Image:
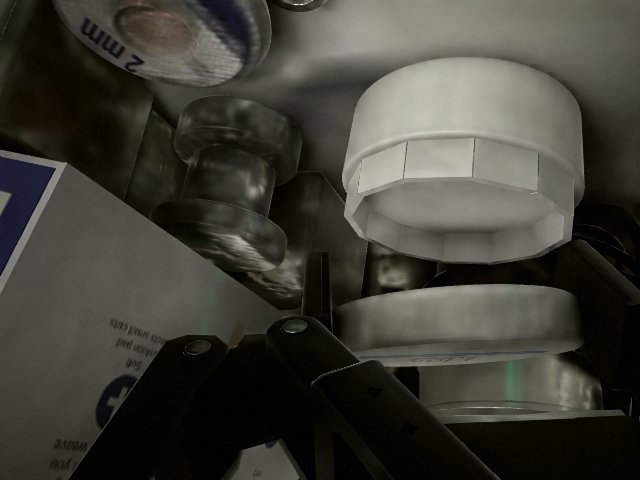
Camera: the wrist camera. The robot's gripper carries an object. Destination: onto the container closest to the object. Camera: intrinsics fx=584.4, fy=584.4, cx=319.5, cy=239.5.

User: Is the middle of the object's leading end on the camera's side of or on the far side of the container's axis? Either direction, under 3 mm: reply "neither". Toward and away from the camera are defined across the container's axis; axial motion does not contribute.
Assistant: Far side
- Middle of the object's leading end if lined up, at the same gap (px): (449, 297)
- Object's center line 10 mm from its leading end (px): (450, 346)
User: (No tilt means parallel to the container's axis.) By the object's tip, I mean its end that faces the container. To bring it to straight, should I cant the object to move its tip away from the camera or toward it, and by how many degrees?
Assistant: Tip away from the camera, 6°
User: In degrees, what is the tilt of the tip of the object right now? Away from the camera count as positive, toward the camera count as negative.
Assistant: -6°
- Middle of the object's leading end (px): (447, 308)
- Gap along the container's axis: 18.6 mm
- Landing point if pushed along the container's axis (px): (452, 243)
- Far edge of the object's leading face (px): (444, 324)
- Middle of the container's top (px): (454, 227)
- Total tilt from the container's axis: 11 degrees
